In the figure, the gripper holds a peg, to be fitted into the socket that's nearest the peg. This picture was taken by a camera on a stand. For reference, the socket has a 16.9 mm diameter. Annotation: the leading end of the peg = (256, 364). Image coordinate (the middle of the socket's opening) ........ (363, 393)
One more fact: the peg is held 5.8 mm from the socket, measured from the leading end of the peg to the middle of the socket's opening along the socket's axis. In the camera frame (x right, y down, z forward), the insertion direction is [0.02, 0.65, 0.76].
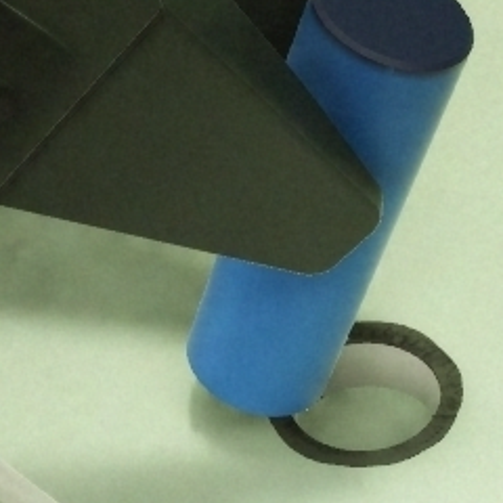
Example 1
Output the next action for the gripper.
Tilt the peg's top 19.7° to the left, pivoting on its lower end. Move the peg 11.6 mm to the right. Then push it straight in.
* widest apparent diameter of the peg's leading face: 146 px
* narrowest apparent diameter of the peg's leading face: 101 px
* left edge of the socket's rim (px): (286, 400)
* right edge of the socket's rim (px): (440, 387)
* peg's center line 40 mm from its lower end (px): (365, 86)
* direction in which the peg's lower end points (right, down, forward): [-0.31, 0.63, 0.71]
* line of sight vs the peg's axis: 46.1°
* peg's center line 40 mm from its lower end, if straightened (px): (223, 73)
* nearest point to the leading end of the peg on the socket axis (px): (361, 357)
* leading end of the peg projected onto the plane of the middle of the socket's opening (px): (260, 400)
